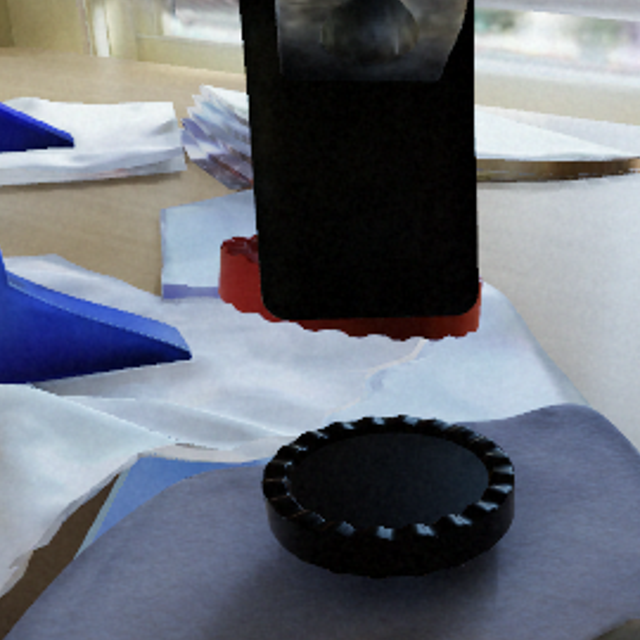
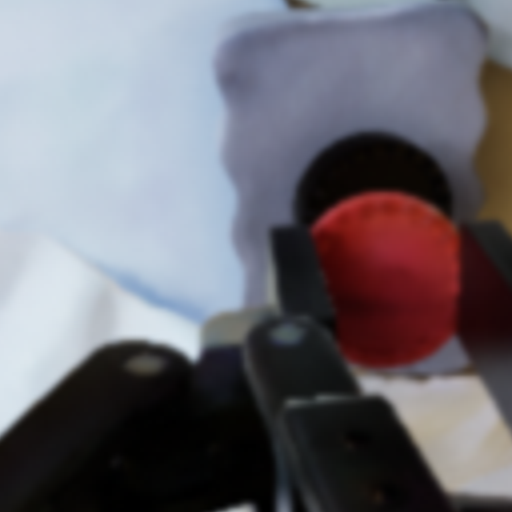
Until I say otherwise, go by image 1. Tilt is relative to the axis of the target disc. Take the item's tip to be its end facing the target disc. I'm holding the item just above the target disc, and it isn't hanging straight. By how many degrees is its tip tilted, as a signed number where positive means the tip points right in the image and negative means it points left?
-8°

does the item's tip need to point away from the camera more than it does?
yes

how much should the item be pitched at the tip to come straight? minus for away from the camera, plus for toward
-9°

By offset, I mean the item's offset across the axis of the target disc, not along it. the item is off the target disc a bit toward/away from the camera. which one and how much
away, 5.5 mm

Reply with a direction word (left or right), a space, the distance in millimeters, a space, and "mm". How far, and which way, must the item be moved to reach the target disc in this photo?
right 4.1 mm

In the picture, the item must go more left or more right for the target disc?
More right
